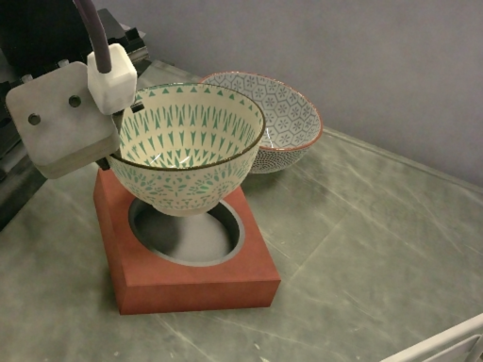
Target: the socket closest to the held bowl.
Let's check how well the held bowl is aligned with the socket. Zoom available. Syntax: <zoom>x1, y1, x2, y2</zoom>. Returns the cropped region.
<zoom>80, 70, 280, 270</zoom>
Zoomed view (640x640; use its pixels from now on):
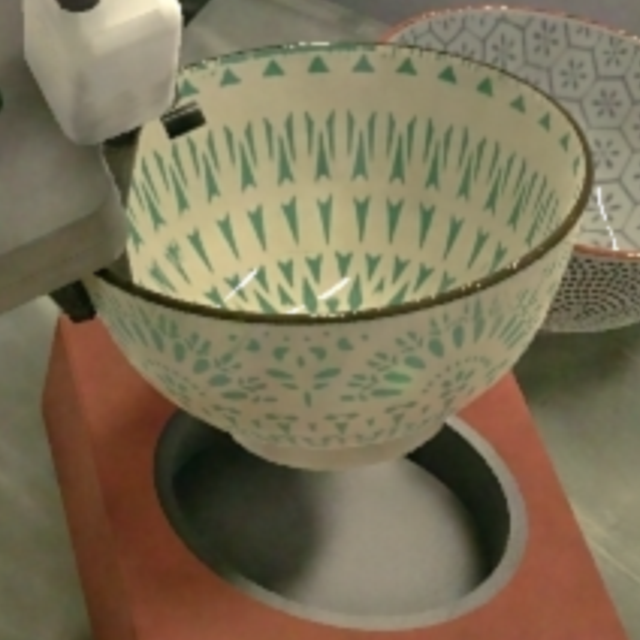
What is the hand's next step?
Swing the held bowl's top 16 deg right, pivoting on its lower end. Shift the held bowl 0.70 cm right and 0.51 cm towards the camera. Then guide it straight in.
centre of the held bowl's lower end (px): x=337, y=402
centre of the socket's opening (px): x=343, y=491
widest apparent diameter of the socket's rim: 347 px
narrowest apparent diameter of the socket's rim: 226 px
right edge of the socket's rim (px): x=509, y=539
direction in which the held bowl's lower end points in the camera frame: [0.01, 0.82, 0.57]
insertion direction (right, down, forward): [-0.26, 0.76, 0.60]
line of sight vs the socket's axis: 49 deg
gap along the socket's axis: 2.09 cm
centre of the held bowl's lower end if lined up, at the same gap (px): x=363, y=424
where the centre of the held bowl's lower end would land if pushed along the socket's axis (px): x=318, y=469
